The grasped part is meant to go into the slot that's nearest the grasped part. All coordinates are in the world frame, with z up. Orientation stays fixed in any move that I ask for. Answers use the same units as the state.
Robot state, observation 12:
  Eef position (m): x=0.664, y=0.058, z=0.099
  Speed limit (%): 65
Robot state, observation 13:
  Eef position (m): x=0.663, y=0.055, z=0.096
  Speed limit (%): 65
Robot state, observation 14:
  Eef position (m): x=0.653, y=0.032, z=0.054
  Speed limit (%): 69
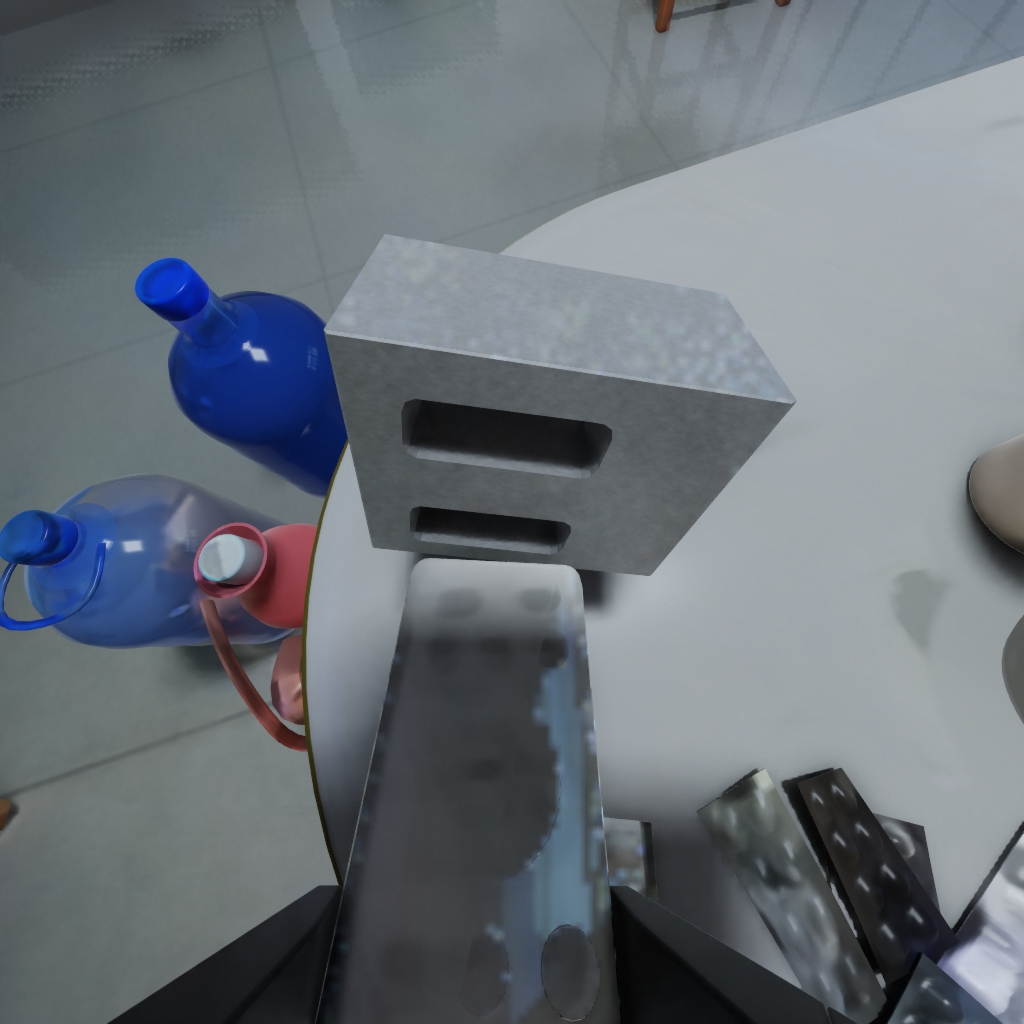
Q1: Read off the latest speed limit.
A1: 69%

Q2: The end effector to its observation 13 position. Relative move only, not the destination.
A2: x=0.010, y=0.023, z=0.042
